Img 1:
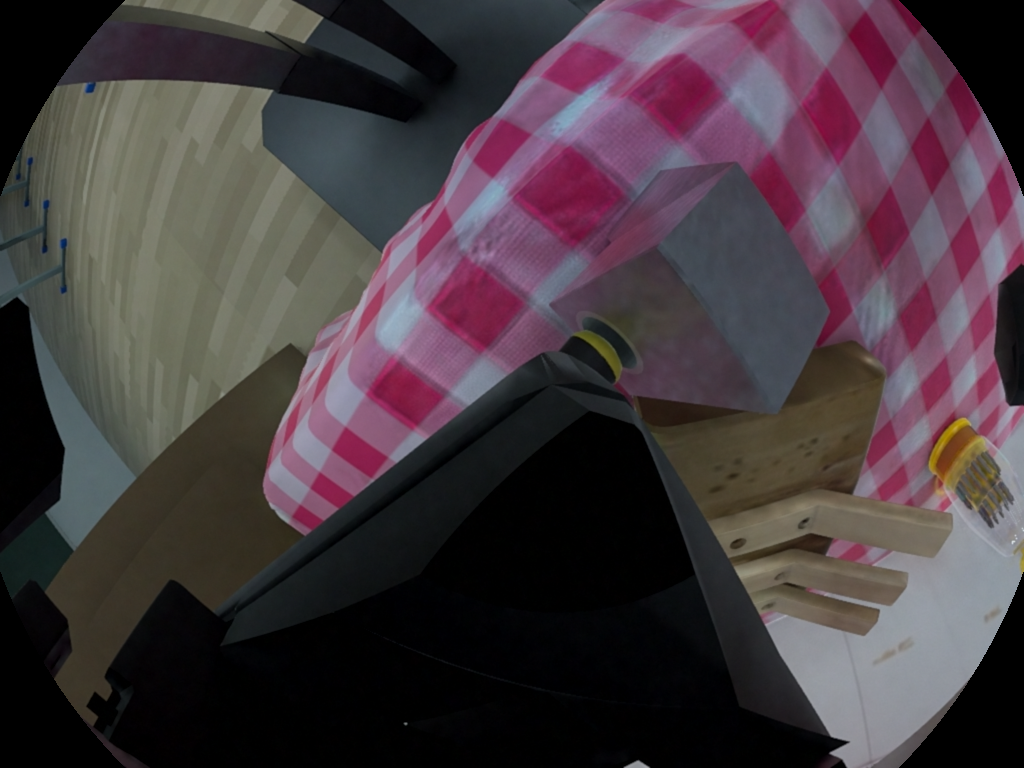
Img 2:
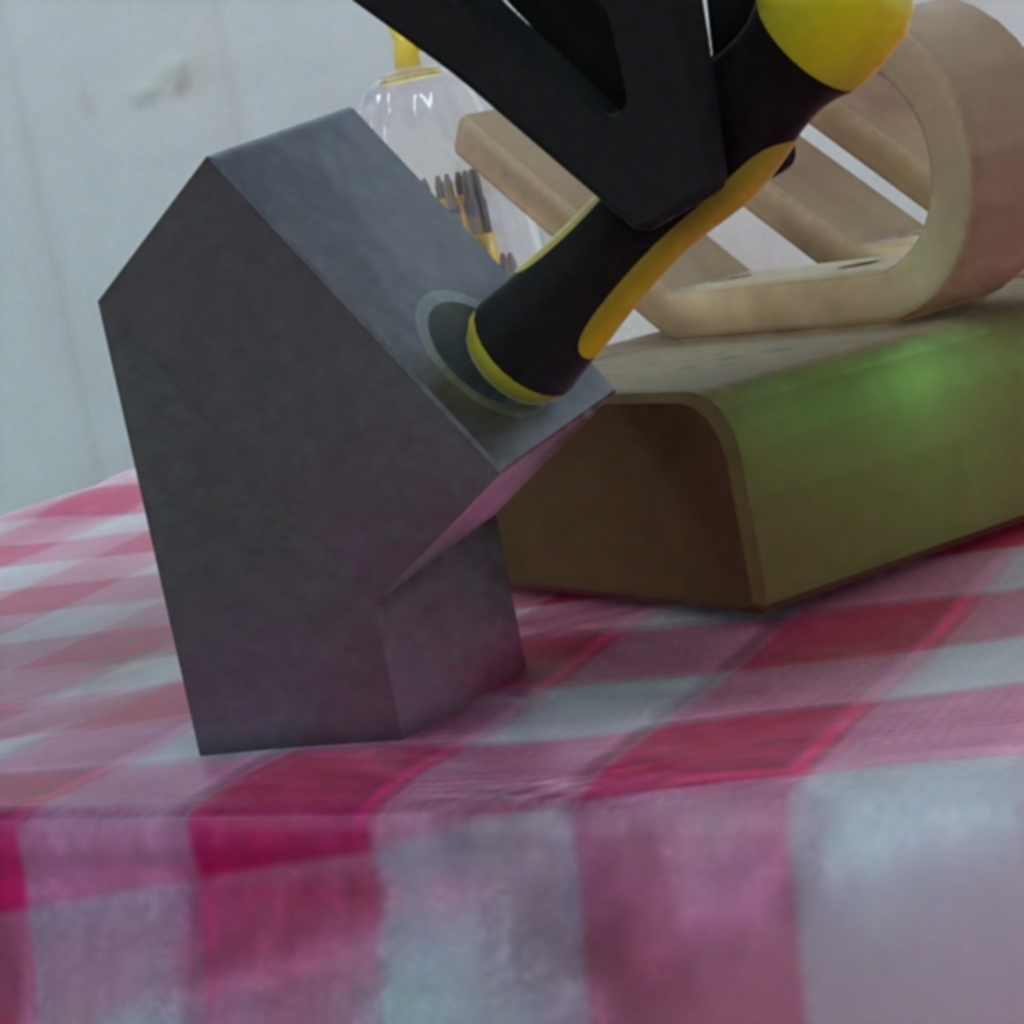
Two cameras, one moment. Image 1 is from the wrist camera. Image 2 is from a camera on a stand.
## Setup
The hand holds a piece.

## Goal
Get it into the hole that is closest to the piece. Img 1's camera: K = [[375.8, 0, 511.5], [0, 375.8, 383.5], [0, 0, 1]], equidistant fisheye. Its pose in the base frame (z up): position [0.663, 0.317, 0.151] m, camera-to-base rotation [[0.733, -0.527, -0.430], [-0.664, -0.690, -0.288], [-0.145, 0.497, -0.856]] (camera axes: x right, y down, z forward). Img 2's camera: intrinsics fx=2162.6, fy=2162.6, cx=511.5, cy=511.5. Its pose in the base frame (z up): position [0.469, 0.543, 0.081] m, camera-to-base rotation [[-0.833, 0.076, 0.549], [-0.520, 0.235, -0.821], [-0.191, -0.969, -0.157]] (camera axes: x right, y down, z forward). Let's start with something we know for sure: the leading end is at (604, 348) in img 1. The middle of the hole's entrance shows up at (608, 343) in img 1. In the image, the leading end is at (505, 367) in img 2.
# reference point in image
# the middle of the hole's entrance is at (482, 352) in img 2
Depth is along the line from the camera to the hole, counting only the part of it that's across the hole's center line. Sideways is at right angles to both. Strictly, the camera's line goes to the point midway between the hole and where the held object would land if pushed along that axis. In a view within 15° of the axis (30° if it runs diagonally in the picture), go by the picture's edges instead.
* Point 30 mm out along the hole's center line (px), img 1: (534, 423)
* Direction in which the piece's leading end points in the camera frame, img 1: [0.73, -0.67, 0.11]
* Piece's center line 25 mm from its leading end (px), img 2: (606, 259)
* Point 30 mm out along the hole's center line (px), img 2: (608, 216)
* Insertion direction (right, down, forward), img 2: [-0.59, 0.60, 0.54]
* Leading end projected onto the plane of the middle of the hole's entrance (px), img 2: (504, 369)
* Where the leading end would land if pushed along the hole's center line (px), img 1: (605, 347)

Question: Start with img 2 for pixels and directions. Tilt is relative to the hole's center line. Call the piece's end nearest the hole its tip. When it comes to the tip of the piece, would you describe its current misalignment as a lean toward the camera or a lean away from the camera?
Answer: Away

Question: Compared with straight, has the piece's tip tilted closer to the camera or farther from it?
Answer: Farther from the camera.

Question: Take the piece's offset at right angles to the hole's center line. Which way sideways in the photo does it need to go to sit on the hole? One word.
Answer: left

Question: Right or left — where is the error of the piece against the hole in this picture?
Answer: Right

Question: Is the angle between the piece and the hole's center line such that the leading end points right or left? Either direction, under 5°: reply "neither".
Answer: neither

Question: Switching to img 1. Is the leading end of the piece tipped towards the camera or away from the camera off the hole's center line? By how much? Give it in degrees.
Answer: 1° away

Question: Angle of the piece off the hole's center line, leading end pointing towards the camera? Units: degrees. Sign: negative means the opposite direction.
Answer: -1

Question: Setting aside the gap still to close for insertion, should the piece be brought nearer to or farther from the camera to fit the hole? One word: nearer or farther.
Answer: nearer

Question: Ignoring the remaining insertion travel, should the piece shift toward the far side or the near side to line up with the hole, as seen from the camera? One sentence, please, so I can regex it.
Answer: It should shift toward the near side.
